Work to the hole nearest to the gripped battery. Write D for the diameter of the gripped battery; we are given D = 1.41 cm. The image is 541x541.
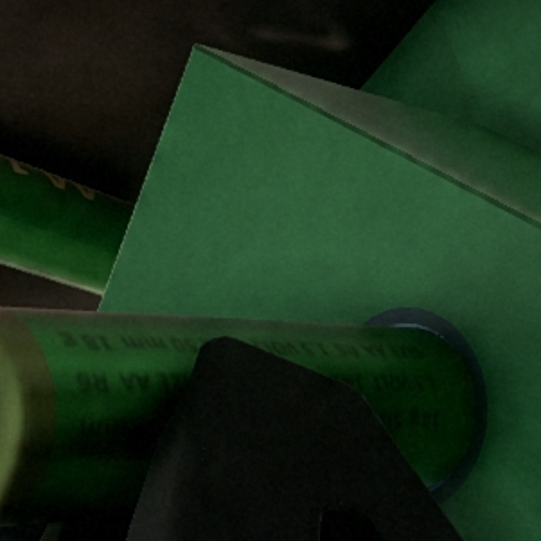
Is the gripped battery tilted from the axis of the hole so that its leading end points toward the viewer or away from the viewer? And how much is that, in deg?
away, 1°

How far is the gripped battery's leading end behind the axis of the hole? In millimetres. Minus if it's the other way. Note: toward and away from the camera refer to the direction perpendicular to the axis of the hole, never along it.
-1.6

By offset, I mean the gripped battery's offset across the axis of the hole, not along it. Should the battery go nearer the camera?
No
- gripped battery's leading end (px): [413, 408]
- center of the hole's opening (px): [402, 410]
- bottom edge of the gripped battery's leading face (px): [412, 489]
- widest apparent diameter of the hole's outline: 175 px
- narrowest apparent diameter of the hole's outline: 137 px
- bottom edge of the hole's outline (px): [399, 498]
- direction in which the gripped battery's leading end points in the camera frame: [0.61, 0.04, 0.79]
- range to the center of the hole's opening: 13.5 cm
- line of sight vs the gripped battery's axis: 37°

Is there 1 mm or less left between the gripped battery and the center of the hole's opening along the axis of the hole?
yes
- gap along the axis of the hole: 0.4 mm
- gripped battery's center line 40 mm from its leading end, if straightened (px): [49, 395]
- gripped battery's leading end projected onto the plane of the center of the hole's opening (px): [416, 408]
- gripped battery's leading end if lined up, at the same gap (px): [399, 410]
